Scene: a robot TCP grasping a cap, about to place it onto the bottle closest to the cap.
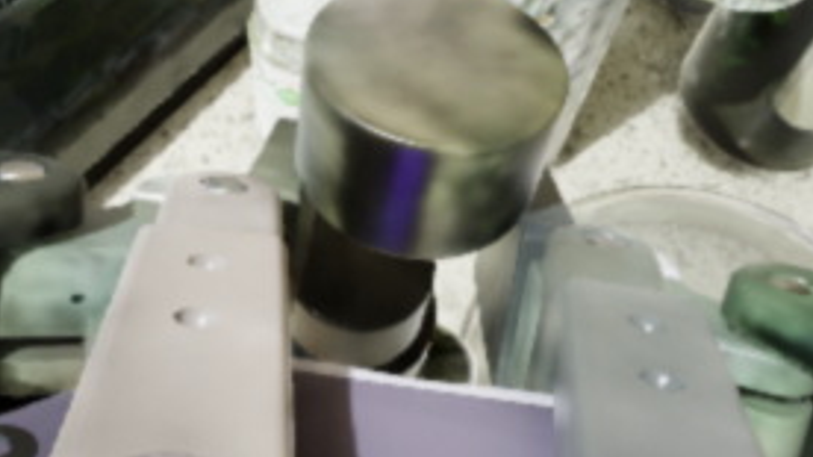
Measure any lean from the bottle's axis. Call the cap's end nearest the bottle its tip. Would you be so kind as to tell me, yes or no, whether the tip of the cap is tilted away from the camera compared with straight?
No
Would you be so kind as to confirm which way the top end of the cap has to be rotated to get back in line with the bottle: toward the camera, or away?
Toward
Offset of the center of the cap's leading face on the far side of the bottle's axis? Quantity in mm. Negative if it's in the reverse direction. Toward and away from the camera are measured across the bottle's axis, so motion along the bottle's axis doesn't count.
-4.9
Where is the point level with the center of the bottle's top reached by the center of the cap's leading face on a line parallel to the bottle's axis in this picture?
(386, 292)
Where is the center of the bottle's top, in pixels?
(361, 259)
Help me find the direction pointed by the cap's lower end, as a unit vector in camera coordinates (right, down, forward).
[-0.15, 0.68, 0.72]
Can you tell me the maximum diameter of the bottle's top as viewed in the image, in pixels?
153 px
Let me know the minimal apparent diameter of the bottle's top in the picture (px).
135 px
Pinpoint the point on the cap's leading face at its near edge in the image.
(398, 261)
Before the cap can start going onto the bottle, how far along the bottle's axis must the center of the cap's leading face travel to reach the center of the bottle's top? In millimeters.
36.7 mm
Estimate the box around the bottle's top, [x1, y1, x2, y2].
[285, 195, 435, 330]
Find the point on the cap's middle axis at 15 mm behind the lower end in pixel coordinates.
(433, 81)
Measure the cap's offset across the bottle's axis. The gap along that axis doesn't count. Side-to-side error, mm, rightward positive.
5.0 mm
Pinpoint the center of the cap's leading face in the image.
(414, 170)
